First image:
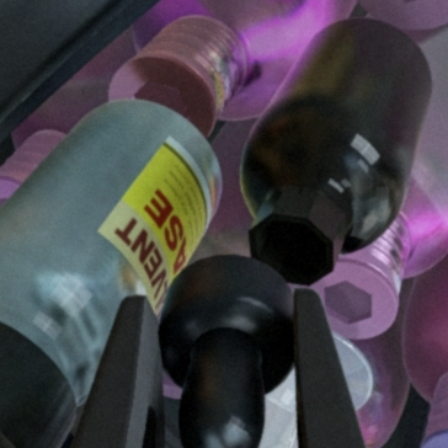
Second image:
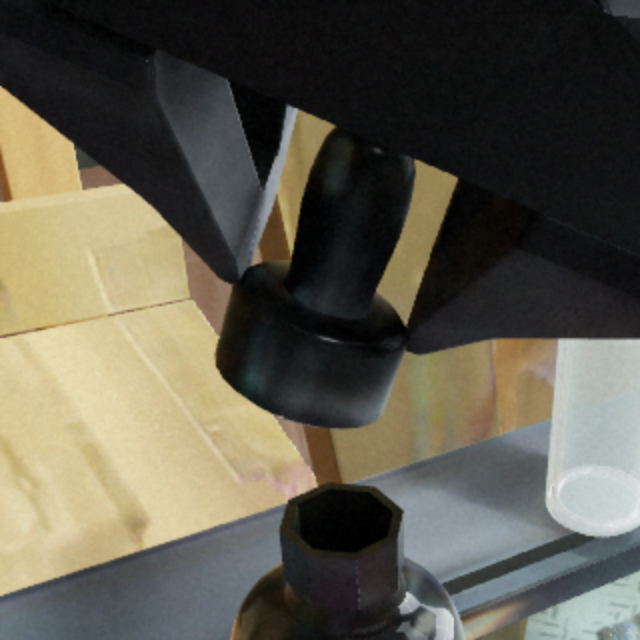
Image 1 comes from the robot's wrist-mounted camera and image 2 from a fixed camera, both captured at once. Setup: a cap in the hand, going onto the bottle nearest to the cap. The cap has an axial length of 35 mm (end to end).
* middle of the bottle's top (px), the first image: (290, 250)
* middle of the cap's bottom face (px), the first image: (229, 308)
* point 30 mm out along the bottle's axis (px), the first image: (239, 366)
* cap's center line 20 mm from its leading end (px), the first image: (224, 384)
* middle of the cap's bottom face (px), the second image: (299, 386)
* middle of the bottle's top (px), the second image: (342, 519)
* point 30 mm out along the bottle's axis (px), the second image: (331, 331)
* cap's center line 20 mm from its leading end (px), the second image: (343, 245)
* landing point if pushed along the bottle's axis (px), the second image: (309, 506)
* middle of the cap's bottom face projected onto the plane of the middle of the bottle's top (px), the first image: (264, 237)

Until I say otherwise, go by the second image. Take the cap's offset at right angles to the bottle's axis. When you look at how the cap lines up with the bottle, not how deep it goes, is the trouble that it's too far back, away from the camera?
Yes

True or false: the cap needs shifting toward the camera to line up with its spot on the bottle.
True

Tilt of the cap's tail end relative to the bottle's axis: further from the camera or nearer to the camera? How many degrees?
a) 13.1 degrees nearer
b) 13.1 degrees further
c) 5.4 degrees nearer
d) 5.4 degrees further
d

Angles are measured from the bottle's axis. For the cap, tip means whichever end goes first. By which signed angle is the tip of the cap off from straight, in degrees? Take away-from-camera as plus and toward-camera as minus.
-5.4°

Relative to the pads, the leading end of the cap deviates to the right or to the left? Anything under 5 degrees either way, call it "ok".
ok
